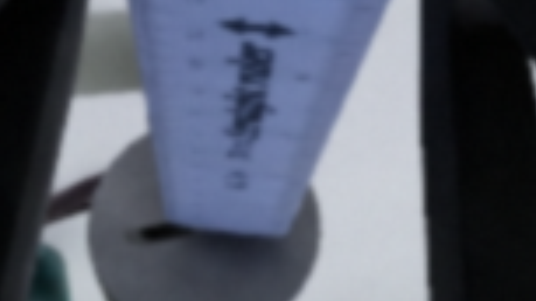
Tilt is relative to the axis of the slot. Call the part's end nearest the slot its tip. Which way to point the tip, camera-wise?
Toward the camera.

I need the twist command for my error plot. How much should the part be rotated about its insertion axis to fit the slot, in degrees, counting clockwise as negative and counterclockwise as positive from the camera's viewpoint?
20°

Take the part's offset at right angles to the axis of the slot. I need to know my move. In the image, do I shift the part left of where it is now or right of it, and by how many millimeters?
Left of it, 5.5 mm

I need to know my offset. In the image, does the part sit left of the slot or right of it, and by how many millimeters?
Right of it, 5.5 mm

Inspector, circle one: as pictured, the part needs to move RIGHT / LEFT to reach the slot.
Left

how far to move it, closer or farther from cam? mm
farther, 1.6 mm

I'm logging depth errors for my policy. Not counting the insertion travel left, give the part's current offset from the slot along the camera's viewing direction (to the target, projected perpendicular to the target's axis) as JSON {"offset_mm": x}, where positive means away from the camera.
{"offset_mm": -1.6}

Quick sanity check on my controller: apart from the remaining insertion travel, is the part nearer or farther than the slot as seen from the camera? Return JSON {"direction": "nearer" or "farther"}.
{"direction": "nearer"}
